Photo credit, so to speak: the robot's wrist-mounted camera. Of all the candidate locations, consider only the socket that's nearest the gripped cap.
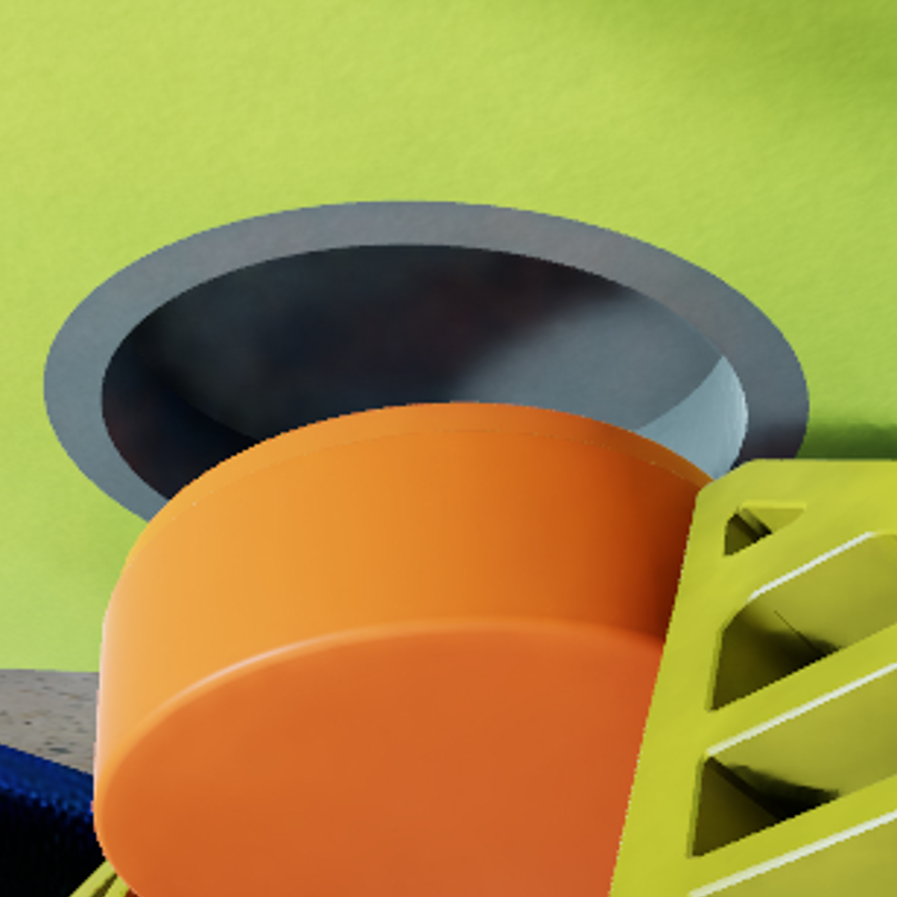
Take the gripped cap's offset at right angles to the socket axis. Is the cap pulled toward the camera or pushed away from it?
pushed

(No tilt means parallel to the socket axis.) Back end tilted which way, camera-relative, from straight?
Toward the camera.

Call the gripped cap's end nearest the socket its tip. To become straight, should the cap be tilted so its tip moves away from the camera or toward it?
It should be tilted so its tip moves toward the camera.

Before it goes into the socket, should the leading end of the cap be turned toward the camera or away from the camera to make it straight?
toward

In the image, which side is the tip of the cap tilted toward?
Left

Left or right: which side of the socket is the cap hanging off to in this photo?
right
